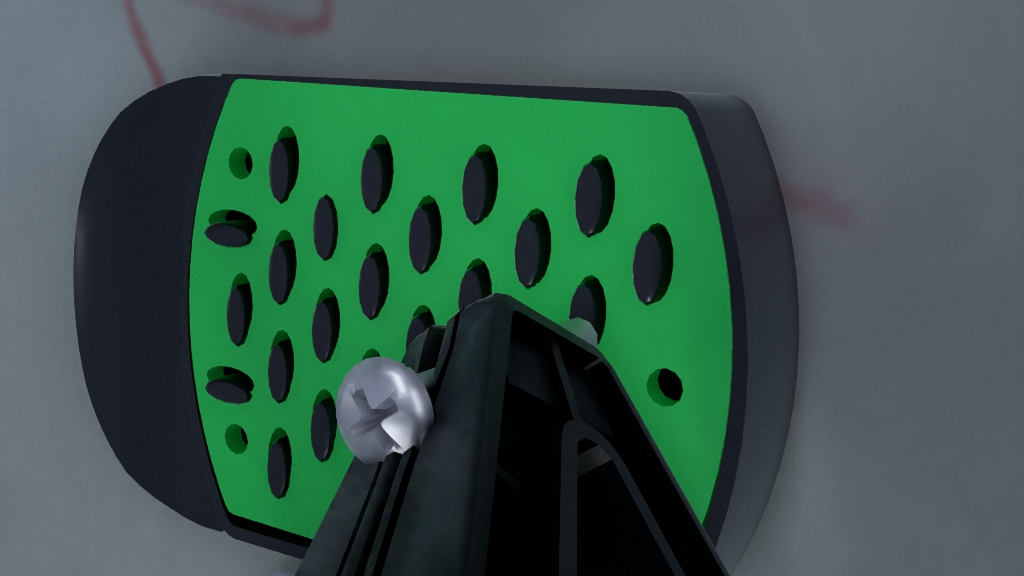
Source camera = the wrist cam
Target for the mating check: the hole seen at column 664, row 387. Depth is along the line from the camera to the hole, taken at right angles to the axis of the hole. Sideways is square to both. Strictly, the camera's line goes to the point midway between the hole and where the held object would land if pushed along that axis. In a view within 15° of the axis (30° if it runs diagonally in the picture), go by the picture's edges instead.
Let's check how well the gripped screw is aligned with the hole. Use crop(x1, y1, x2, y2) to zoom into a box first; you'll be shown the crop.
crop(310, 40, 840, 570)
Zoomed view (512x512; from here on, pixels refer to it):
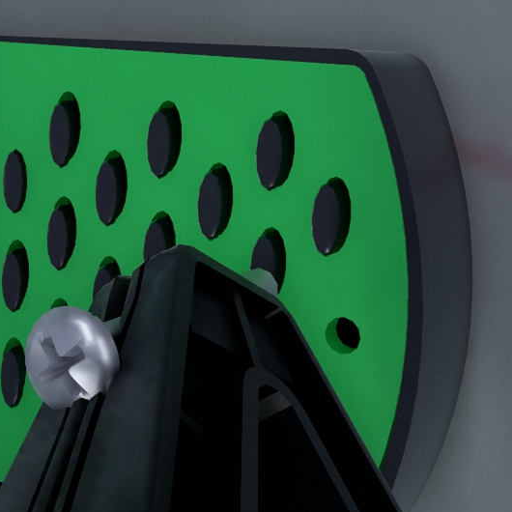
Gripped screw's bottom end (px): x=259, y=288
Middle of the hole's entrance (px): x=342, y=335
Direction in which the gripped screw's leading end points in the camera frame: [0.49, -0.14, 0.86]
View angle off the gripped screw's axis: 28°
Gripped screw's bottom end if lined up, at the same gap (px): x=236, y=388
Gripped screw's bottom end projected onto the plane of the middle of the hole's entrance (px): x=363, y=251
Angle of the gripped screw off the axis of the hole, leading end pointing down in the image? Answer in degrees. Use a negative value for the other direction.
-1
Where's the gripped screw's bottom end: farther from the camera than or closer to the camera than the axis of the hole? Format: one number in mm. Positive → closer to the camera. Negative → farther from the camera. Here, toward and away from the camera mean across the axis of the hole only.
6.6
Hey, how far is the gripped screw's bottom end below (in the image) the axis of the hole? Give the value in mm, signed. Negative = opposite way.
-7.7
